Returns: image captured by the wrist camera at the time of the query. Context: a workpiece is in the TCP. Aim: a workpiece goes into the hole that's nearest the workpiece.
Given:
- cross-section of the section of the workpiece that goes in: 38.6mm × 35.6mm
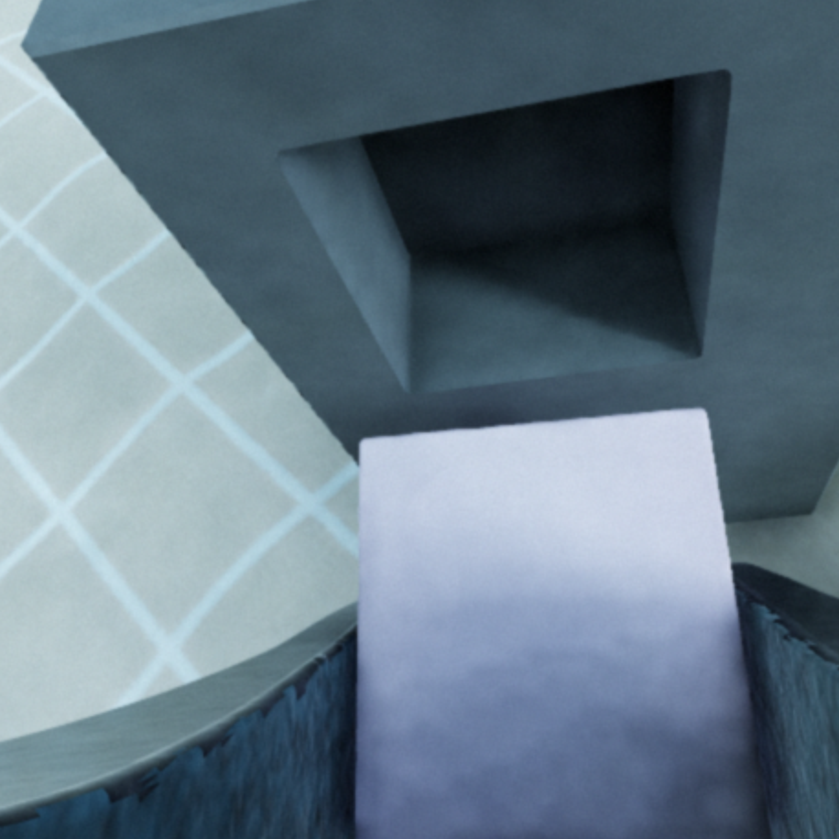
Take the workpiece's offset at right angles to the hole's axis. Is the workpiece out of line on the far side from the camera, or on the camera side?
On the far side from the camera, 25 mm.
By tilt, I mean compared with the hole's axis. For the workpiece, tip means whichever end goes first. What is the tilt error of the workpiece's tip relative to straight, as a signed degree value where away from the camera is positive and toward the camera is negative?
-10°
